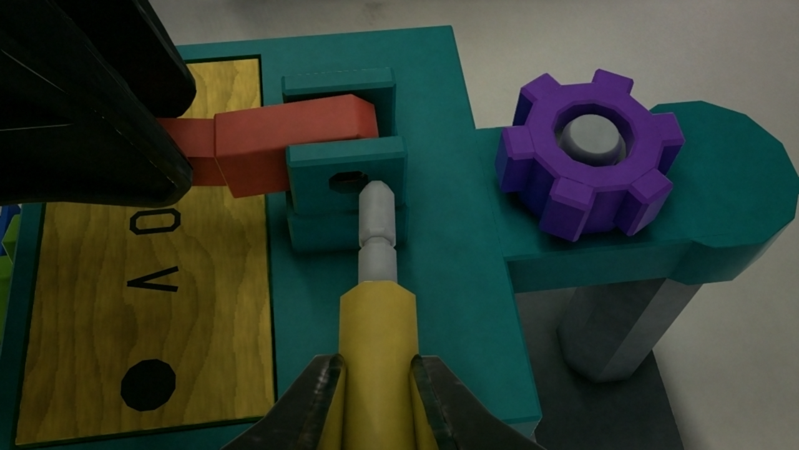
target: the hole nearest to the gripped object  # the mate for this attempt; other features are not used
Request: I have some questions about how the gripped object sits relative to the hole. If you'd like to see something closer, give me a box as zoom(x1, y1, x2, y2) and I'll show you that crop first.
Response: zoom(230, 100, 440, 310)
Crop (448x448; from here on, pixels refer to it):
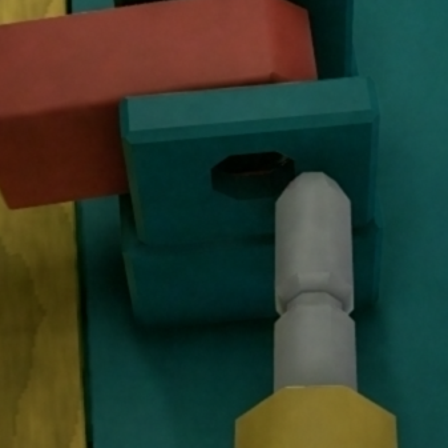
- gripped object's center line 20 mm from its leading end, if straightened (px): (332, 347)
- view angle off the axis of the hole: 56°

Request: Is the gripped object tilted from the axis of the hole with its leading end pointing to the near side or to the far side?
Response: far side

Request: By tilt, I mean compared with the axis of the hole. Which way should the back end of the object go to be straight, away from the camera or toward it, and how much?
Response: Away from the camera, 13 degrees.
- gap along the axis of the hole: 4 mm
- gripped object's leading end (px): (313, 187)

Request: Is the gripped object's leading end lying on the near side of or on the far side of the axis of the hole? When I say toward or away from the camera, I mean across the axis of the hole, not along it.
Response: near side

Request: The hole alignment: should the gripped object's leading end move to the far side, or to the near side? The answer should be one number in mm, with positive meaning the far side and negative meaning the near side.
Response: 4
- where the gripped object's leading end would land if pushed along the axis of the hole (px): (309, 160)
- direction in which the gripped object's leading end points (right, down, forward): [-0.03, -0.72, 0.69]

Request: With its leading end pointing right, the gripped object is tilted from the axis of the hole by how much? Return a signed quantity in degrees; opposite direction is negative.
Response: 4

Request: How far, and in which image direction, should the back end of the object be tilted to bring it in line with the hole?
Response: 4° to the right
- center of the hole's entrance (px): (255, 184)
